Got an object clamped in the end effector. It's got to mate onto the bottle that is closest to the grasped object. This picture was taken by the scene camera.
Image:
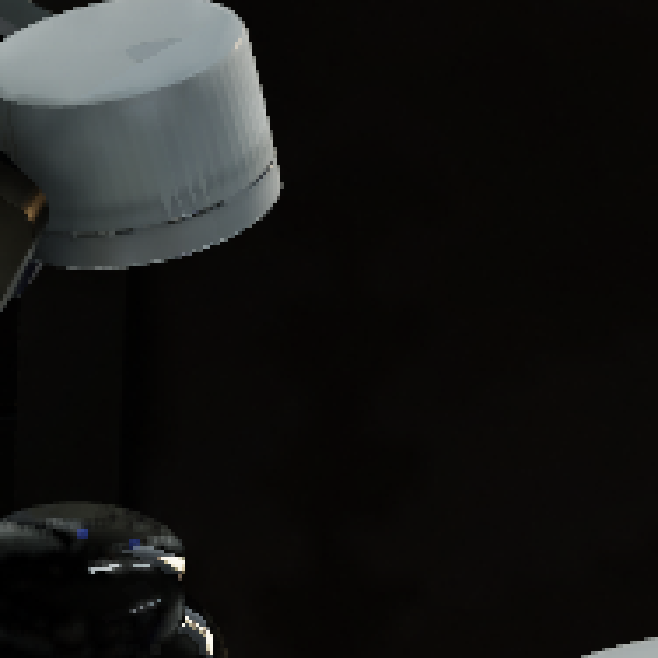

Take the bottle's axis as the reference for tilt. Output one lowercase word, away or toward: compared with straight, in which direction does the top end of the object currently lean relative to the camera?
away

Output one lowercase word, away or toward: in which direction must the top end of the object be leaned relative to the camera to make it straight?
toward

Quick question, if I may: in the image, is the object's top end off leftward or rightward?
It is off 13° leftward.

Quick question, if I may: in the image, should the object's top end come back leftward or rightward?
It should come back 13° rightward.

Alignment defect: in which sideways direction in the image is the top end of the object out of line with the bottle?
Left

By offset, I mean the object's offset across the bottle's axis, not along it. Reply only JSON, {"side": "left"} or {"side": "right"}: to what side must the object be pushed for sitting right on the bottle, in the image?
{"side": "left"}

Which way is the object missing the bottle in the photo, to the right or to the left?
It's missing it to the right.

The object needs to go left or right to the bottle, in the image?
Left

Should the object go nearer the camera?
Yes
